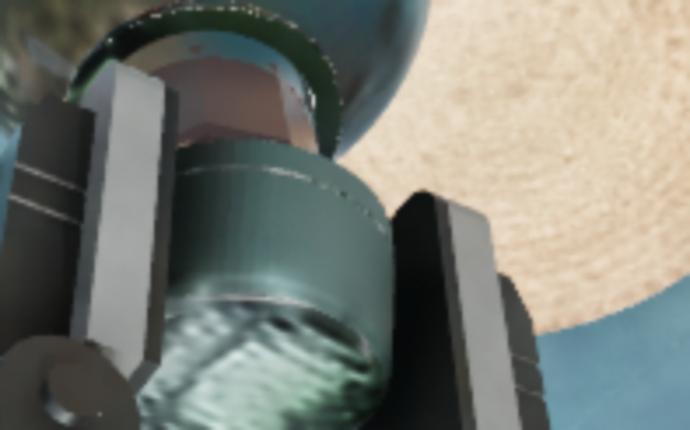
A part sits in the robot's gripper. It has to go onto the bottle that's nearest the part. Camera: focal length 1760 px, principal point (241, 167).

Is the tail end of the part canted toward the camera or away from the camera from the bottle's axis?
Away
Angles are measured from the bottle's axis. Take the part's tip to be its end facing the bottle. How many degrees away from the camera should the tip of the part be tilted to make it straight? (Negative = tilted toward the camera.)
12.3°
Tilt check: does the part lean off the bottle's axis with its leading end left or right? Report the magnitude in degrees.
Right, 9.6 deg
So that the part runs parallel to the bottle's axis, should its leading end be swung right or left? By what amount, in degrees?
Left, 9.6 deg
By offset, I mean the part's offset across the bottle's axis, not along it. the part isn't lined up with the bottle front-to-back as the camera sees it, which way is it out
forward, toward the camera
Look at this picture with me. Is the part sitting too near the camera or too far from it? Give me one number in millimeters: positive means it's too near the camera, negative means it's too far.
+3.1 mm
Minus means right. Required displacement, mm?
3.2 mm
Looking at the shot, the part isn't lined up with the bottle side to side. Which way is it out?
Right
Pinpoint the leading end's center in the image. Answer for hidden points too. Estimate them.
(248, 233)
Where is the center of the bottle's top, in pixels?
(215, 216)
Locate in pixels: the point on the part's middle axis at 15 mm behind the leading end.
(238, 354)
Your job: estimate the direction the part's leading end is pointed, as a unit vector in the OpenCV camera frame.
[0.06, -0.75, 0.66]
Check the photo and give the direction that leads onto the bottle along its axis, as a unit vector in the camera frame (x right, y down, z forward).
[-0.08, -0.58, 0.81]
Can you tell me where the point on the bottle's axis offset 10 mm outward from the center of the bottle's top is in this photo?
(222, 275)
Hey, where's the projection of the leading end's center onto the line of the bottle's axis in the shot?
(220, 261)
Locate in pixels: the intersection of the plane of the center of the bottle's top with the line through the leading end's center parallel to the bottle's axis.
(242, 188)
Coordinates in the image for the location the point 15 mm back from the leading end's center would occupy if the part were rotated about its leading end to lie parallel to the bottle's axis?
(262, 330)
